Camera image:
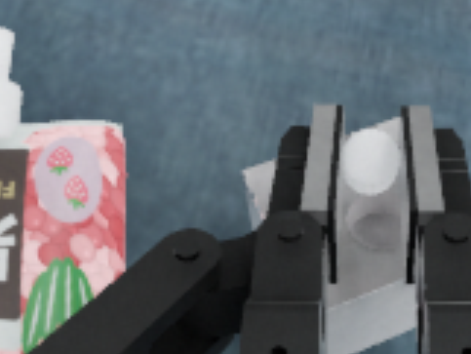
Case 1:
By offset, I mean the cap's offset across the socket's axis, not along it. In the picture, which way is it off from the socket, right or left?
left

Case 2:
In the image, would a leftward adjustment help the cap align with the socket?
No

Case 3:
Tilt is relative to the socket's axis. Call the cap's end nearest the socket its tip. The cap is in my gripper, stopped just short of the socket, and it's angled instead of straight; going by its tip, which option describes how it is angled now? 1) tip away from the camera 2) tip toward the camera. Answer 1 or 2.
1

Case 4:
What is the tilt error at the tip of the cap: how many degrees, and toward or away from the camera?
27° away from the camera

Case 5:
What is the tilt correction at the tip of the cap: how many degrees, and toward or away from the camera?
27° toward the camera

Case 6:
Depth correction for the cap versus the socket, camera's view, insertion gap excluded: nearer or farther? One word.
nearer

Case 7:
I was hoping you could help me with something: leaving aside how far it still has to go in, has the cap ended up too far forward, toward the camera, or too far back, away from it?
back

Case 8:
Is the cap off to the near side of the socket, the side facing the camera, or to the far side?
far
